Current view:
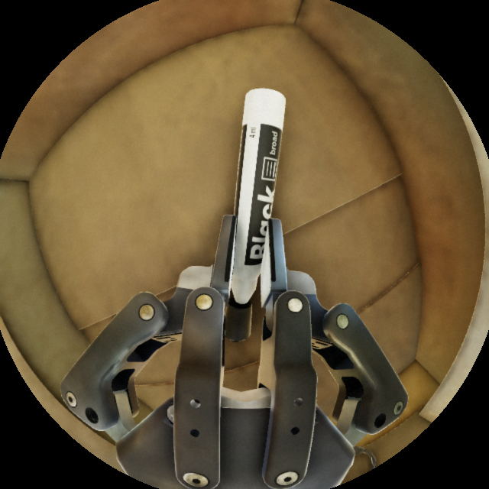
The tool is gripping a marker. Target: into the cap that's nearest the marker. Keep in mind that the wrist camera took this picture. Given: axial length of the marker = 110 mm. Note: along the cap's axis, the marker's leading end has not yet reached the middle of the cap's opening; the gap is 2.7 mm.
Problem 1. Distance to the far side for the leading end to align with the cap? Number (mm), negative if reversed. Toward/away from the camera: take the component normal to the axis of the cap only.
0

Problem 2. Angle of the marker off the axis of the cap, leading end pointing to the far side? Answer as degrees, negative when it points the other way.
14

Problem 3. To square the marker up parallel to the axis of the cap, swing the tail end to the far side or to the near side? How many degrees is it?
14° to the far side

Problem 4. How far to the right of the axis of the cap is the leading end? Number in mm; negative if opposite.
1

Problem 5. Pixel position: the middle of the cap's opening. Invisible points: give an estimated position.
(239, 303)

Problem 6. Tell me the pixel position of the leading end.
(241, 299)

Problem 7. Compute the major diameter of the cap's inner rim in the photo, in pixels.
24

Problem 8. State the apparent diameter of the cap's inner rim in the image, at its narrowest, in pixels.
11

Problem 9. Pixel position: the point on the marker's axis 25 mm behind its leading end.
(246, 263)

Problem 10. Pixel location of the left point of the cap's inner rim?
(227, 301)

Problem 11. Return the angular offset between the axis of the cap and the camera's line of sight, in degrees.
63

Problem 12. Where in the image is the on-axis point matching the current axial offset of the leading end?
(240, 299)

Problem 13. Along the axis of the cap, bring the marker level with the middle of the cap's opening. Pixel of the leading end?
(241, 303)
